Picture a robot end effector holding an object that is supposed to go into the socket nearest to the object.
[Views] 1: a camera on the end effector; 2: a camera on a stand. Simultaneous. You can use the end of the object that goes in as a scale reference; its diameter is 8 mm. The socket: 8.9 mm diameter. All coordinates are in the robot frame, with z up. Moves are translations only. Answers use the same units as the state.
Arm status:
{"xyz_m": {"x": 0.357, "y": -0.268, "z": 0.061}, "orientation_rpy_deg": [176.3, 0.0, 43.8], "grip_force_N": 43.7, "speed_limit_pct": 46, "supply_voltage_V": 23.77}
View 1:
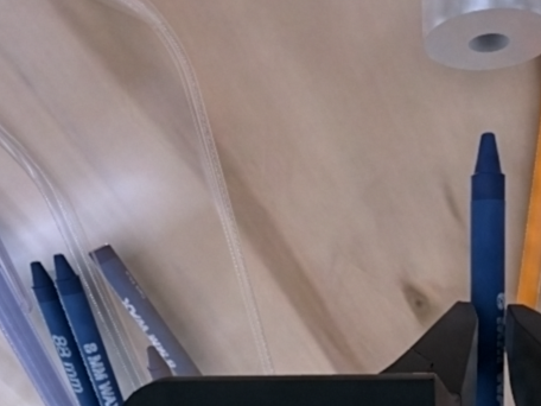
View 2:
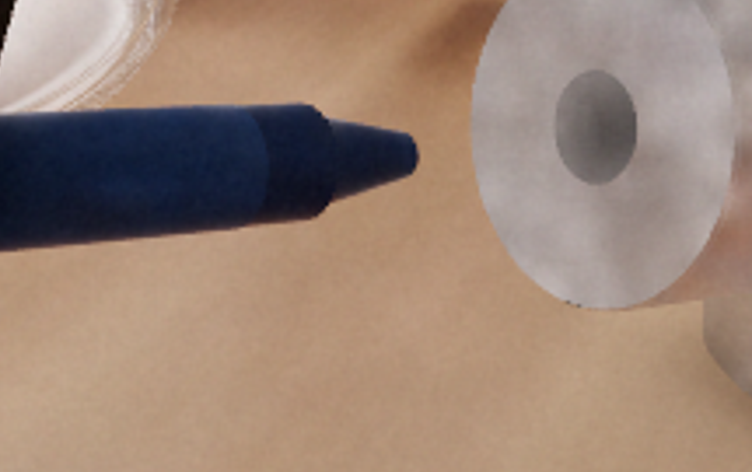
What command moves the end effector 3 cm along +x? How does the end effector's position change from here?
{"x": 0.030, "y": 0.000, "z": 0.000}
